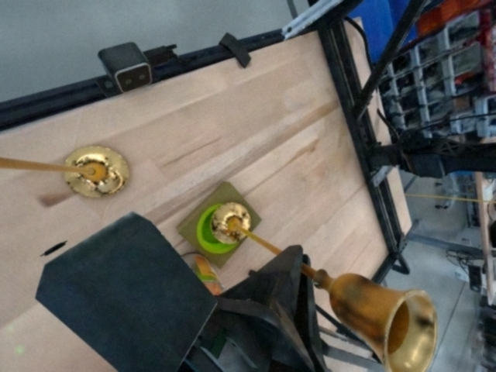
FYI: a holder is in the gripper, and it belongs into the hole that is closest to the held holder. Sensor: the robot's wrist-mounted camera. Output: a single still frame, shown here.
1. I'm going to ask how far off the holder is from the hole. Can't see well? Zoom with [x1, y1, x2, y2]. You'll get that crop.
[90, 80, 380, 370]
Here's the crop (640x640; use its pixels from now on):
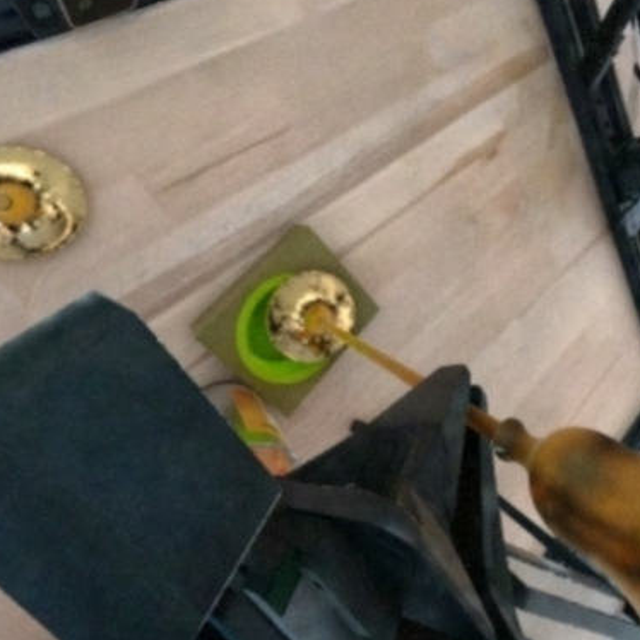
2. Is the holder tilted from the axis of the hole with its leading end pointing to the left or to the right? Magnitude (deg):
Right, 6°
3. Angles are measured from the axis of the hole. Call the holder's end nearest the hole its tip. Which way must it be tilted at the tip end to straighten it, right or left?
left
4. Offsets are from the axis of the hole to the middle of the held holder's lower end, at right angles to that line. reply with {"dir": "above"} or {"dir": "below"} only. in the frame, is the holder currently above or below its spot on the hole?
{"dir": "above"}
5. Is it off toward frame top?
Yes
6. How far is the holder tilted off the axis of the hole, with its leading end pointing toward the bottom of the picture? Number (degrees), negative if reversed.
+4
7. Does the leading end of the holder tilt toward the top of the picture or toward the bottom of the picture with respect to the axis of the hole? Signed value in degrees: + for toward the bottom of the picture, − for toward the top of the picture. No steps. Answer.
+4
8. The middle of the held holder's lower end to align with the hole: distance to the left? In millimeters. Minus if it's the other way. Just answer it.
+13.0
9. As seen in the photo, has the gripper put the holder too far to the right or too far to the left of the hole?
It has put it too far to the right.
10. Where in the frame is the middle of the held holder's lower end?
(311,315)
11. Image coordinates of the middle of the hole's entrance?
(293,327)
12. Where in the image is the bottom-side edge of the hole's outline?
(293,373)
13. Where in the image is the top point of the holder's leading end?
(310,270)
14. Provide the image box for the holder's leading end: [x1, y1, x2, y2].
[265, 270, 353, 361]
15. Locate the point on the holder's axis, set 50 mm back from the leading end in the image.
(333,328)
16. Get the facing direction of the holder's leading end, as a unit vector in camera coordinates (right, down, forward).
[-0.36, 0.03, 0.93]
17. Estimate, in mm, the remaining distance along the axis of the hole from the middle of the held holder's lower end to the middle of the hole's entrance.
Can't tell exactly from this far: probably 0 to 16 mm. A closer look would help.
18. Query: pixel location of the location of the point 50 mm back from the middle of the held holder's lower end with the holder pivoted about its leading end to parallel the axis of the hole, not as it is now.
(340,333)
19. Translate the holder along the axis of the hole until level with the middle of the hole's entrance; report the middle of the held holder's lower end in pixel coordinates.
(309,314)
